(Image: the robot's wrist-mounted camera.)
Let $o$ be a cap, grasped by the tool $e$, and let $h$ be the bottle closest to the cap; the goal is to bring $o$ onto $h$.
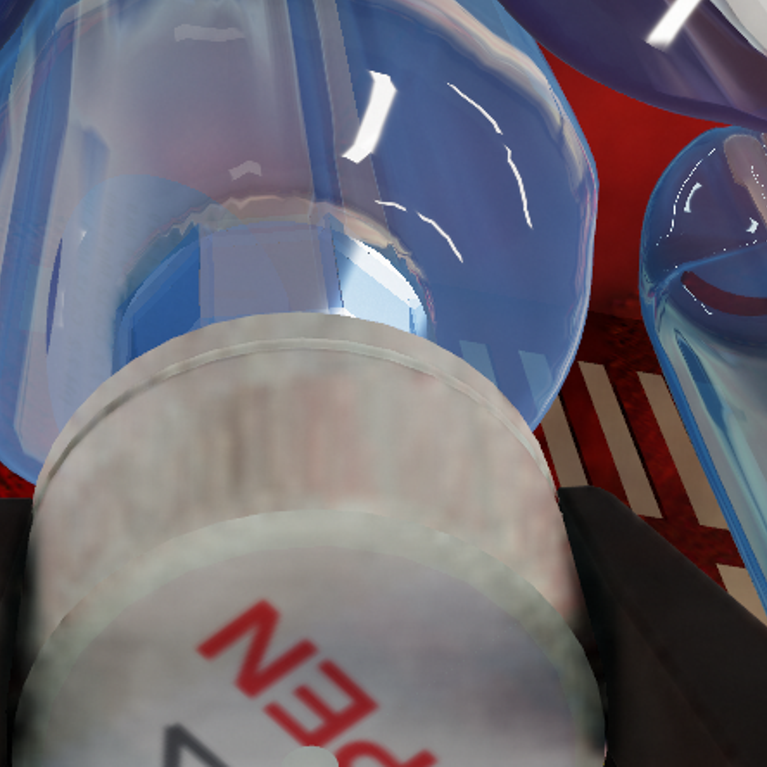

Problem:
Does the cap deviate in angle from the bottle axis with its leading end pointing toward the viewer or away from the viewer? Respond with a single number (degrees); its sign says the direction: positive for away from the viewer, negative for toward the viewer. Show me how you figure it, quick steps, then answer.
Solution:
If it were straight, the cap would be seen about 36° from end-on
It's seen about 35° from end-on
Its back end leans 36 - 35 = 1° toward the viewer, so its leading end points away from the viewer
Answer: +1

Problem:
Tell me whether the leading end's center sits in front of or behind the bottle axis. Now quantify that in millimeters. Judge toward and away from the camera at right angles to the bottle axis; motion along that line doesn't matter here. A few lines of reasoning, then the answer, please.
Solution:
Leading end at [293, 541], bottle at [282, 459]
Gap along the axis ≈ 23.7 mm
Pushed straight on, it lands at [276, 346]
Its miss has a component of 113.0 px toward the viewer
Scale that way ≈ 11.77 px/mm
Offset = 113.0 / 11.77 = 9.6 mm
Answer: 9.6 mm in front
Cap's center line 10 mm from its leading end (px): [301, 648]
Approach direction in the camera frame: [-0.03, -0.38, 0.92]
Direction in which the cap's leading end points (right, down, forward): [-0.02, -0.38, 0.92]
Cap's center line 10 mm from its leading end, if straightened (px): [303, 648]
